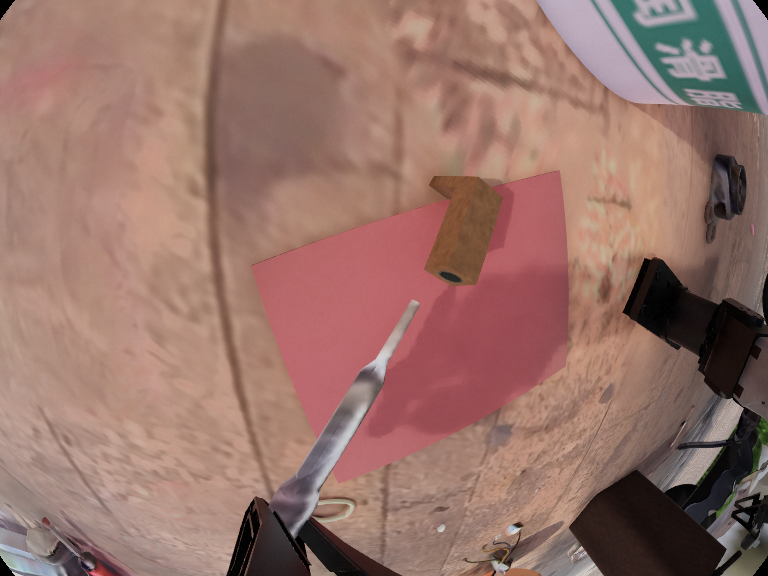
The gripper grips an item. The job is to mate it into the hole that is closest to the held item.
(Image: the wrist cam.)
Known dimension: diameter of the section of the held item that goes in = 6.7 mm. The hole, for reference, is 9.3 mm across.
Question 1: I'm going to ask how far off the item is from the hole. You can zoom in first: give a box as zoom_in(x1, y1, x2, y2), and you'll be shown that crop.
zoom_in(340, 210, 500, 370)
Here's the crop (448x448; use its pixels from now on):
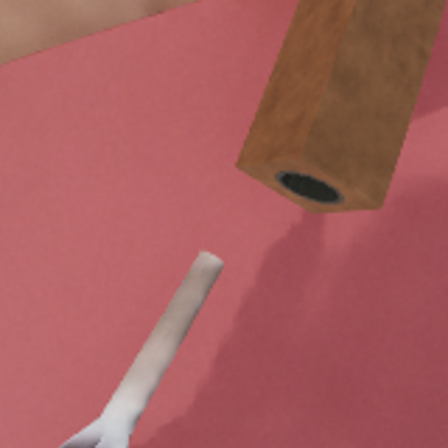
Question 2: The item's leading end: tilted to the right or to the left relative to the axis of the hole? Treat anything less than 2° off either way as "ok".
right
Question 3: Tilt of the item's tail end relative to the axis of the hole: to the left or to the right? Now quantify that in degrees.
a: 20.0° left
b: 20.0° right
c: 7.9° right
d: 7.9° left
d
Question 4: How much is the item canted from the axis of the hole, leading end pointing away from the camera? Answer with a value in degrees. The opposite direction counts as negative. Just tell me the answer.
-0.5
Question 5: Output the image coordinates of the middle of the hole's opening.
(309, 188)
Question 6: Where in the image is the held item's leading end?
(212, 257)
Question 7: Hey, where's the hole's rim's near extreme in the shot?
(314, 178)
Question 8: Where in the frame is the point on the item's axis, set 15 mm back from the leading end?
(161, 347)
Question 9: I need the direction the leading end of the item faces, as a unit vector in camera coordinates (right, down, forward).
[0.50, -0.84, 0.19]
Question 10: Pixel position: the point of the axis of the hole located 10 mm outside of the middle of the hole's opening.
(287, 248)
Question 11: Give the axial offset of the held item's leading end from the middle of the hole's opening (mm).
15.4
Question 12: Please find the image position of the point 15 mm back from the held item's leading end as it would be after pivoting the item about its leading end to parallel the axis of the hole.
(174, 353)
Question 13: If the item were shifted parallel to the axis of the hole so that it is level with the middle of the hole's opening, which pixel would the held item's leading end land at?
(249, 163)
